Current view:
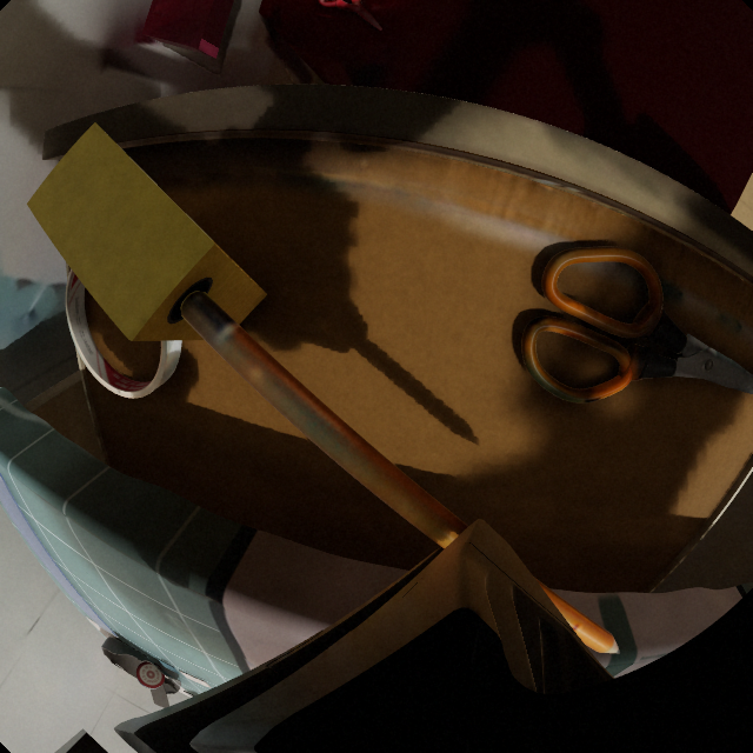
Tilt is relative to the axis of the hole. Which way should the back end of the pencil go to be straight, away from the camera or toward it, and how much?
Away from the camera, 9 degrees.
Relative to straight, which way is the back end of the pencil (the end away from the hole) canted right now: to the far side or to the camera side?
Camera side
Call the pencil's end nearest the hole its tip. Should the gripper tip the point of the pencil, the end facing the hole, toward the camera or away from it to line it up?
Toward the camera
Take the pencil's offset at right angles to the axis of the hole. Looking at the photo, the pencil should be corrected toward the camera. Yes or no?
No
